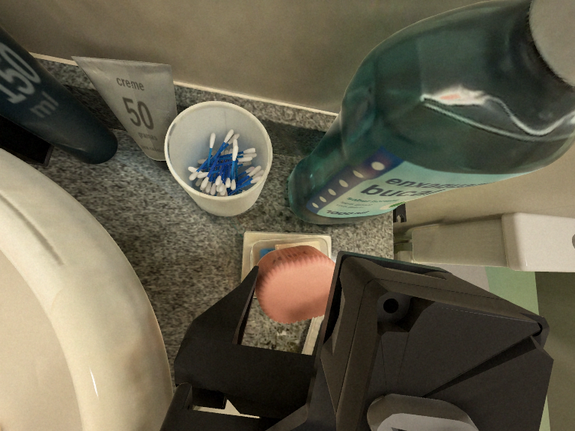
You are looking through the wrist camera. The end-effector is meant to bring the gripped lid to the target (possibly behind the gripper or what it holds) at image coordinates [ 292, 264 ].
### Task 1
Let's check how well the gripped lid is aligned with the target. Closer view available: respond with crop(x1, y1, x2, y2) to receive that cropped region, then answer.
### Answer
crop(200, 200, 380, 380)
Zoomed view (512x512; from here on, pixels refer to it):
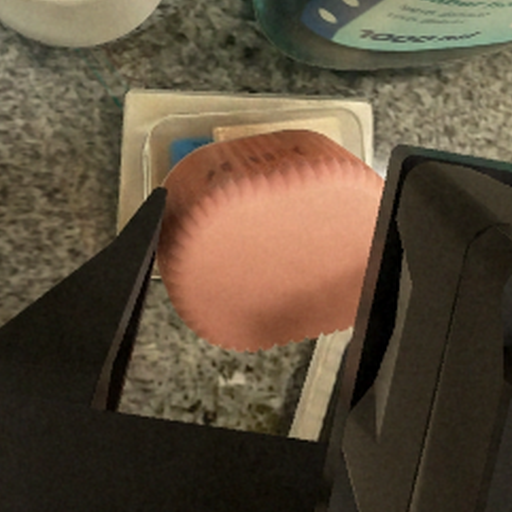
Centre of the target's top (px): (263, 184)
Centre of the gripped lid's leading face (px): (260, 213)
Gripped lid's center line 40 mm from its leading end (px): (299, 255)
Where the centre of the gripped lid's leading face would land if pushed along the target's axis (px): (244, 206)
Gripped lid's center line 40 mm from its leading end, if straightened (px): (296, 228)
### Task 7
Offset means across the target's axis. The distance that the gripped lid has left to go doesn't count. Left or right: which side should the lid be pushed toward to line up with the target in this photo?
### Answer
right
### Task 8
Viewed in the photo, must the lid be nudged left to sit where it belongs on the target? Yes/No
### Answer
No
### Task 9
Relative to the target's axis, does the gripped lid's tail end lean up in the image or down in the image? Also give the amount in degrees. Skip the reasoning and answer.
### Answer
Down, 9 degrees
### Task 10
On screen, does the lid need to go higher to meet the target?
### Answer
Yes
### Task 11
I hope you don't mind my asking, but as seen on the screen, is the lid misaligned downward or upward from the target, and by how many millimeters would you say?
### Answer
Downward, 8 mm
